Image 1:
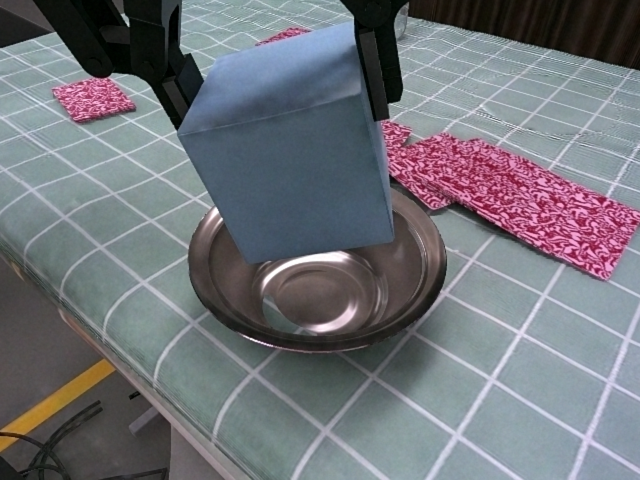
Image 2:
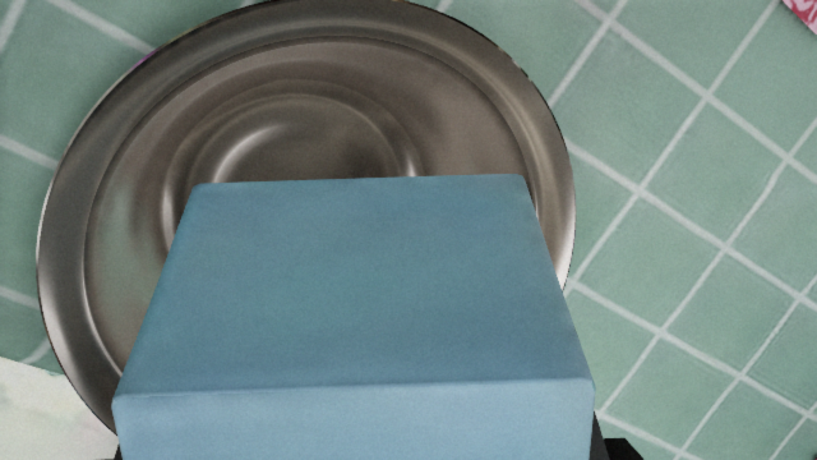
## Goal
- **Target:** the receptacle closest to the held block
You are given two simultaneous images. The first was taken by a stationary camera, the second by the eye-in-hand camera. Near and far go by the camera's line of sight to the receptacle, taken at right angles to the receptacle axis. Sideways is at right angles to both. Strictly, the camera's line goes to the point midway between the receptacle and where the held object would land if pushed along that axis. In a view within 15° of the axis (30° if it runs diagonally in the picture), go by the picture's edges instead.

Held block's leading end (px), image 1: [321, 203]
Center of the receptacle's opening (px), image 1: [317, 243]
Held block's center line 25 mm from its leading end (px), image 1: [306, 161]
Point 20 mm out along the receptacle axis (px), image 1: [317, 214]
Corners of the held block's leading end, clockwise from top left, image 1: [265, 174], [386, 150], [395, 242], [244, 266]
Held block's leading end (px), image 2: [364, 321]
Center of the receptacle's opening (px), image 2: [329, 271]
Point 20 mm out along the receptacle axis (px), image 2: [350, 311]
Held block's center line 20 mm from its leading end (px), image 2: [363, 376]
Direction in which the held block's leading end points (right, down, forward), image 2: [-0.04, -0.47, 0.88]
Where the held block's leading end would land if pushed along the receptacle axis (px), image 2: [336, 267]
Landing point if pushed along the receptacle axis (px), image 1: [320, 242]

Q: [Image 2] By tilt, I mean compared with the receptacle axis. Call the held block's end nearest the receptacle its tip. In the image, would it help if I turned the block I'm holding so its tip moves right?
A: No

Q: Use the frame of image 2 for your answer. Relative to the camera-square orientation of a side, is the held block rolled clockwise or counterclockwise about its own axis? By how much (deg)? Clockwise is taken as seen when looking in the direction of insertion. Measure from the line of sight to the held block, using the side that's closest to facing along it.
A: Counterclockwise, 3°
